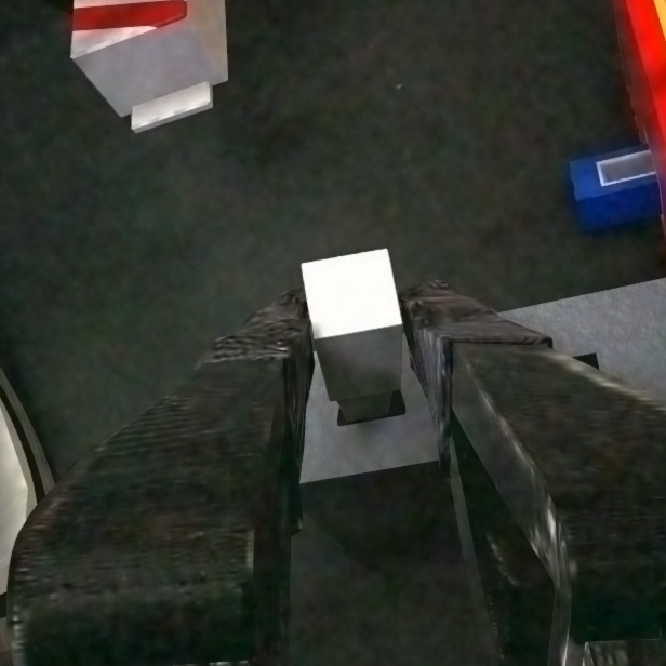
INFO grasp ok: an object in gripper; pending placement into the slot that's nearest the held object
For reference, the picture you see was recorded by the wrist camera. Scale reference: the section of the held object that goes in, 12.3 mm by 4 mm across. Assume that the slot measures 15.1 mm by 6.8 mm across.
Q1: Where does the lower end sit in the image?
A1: (365, 409)

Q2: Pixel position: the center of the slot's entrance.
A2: (370, 406)

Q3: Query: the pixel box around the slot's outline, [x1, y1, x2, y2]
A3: [337, 386, 405, 426]

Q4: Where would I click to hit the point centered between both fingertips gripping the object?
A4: (350, 311)

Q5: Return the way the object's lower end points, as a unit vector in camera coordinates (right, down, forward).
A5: [0.09, 0.33, 0.94]

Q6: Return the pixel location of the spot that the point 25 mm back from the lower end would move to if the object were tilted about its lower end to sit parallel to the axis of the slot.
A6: (323, 355)

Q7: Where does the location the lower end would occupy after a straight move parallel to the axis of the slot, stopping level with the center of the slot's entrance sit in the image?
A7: (371, 417)

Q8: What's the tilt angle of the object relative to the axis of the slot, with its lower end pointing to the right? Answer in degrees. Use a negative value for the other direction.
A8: -16

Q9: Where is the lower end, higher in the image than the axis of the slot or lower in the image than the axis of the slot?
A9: lower

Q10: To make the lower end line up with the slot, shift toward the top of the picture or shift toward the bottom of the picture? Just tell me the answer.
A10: up

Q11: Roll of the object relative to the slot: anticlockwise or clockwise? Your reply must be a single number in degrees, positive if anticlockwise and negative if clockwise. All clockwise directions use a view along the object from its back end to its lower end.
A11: 5

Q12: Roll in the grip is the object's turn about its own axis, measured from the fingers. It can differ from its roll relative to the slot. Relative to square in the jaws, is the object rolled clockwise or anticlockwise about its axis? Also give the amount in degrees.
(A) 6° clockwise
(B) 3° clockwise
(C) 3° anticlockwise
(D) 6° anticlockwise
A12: D

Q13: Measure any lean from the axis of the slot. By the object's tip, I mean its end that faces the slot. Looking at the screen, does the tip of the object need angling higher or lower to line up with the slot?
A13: Lower

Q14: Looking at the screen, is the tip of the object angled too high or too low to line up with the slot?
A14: Too high

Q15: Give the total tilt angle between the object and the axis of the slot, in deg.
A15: 19
